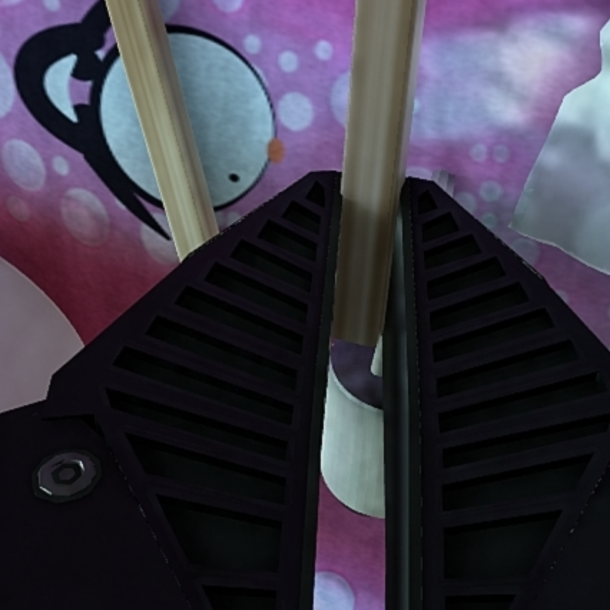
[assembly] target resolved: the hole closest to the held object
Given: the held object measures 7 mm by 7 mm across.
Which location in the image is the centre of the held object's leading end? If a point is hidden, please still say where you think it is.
(357, 336)
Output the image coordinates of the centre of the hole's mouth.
(403, 358)
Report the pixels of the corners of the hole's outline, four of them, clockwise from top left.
(379, 333), (435, 343), (427, 384), (369, 374)
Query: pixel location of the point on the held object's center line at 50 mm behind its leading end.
(390, 11)
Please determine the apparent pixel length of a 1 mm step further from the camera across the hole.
5.1
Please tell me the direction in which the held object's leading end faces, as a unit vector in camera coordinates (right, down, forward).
[-0.13, 0.81, 0.57]
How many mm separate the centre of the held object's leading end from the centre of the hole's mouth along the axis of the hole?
2.3 mm
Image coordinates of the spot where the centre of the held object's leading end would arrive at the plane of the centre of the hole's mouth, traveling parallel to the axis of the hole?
(356, 348)
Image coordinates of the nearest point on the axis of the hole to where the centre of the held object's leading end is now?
(404, 346)
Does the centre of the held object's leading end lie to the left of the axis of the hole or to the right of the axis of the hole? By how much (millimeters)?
left, 6.7 mm
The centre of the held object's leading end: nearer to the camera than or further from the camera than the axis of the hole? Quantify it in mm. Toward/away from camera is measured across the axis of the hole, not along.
further, 0.9 mm
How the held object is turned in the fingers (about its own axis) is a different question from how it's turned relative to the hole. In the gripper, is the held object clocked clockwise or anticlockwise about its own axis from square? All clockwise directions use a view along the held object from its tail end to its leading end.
clockwise
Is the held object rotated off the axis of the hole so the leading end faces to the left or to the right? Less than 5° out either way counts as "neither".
neither
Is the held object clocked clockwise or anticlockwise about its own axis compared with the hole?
clockwise
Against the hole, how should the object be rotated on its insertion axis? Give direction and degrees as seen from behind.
Anticlockwise 5°
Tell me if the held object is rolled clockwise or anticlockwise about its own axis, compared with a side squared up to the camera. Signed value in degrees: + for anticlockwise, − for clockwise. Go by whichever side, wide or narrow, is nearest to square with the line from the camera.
-12
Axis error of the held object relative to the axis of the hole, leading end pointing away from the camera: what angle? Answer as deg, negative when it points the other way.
0
